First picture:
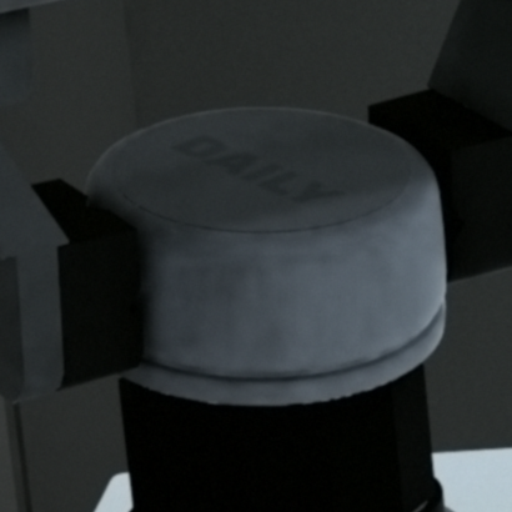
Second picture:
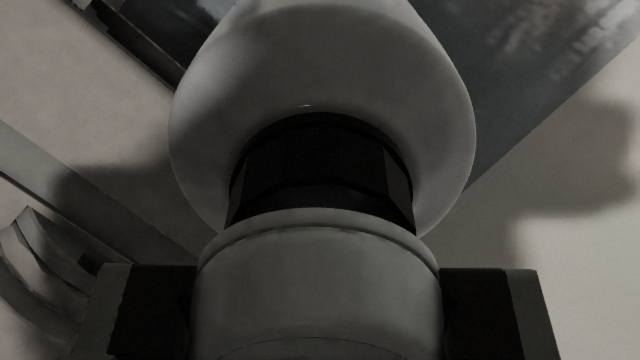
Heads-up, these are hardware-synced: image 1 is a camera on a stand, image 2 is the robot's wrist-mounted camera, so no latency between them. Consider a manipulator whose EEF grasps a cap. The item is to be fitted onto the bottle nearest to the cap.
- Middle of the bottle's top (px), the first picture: (270, 372)
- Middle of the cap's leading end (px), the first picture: (262, 324)
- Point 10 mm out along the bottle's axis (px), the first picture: (261, 285)
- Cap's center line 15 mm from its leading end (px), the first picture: (262, 200)
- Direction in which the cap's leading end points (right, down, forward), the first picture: [-0.03, 0.90, 0.43]
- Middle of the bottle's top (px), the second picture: (320, 255)
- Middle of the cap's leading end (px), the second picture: (317, 279)
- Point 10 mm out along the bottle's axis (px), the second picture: (319, 298)
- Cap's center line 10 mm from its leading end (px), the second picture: (316, 333)
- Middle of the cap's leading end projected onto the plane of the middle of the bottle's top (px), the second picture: (318, 255)
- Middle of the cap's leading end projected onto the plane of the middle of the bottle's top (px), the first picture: (268, 373)
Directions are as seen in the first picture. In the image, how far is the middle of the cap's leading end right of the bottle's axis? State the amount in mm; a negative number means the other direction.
-0.3
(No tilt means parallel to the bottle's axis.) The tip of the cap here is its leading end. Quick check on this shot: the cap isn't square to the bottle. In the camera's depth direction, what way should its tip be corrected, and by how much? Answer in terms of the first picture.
Toward the camera, 12°
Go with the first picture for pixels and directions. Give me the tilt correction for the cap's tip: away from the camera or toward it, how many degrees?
Toward the camera, 12°
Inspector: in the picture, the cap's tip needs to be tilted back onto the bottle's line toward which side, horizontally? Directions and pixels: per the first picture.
Right
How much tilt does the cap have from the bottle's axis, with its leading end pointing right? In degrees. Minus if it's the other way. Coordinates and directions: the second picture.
1
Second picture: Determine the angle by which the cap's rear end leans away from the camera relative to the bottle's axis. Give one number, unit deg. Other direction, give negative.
13
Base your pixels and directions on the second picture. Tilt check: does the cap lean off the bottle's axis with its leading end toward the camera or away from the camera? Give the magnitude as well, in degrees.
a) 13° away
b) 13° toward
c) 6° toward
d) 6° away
b
